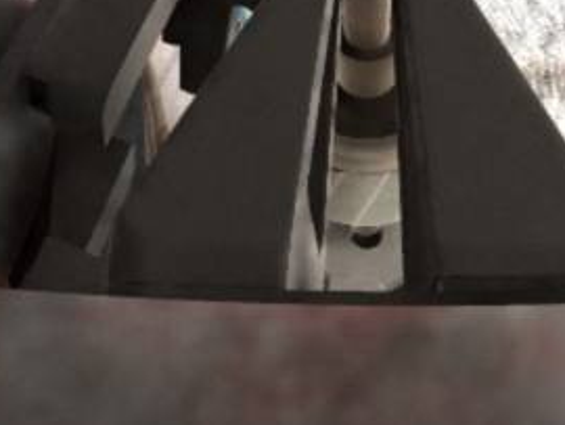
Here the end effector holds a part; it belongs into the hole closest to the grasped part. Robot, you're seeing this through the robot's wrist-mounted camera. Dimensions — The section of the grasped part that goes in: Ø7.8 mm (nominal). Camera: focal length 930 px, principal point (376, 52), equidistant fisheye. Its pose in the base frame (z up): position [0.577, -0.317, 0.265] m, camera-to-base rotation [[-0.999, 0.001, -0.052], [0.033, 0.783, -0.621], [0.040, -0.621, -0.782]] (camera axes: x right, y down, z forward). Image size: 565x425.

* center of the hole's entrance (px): (366, 234)
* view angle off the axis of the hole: 27 degrees

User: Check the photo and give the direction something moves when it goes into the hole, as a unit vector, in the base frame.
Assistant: [0.00, 0.00, -1.00]

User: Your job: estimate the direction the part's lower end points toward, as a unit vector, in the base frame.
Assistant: [-0.03, -0.02, -1.00]
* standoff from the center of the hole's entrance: 3.1 mm

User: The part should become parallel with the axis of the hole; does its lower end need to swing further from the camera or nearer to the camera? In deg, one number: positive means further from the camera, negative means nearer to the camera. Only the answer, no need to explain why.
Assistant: -1
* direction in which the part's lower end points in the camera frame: [-0.01, 0.60, 0.80]
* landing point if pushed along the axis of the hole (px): (365, 227)
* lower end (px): (365, 222)
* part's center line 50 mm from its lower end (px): (366, 114)

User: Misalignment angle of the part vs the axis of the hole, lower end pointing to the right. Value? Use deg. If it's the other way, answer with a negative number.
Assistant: 2

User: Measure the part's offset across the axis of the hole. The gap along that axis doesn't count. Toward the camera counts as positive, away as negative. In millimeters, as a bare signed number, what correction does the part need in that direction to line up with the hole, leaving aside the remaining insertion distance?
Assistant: 1.9

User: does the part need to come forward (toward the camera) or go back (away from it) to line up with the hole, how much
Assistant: forward, 1.9 mm
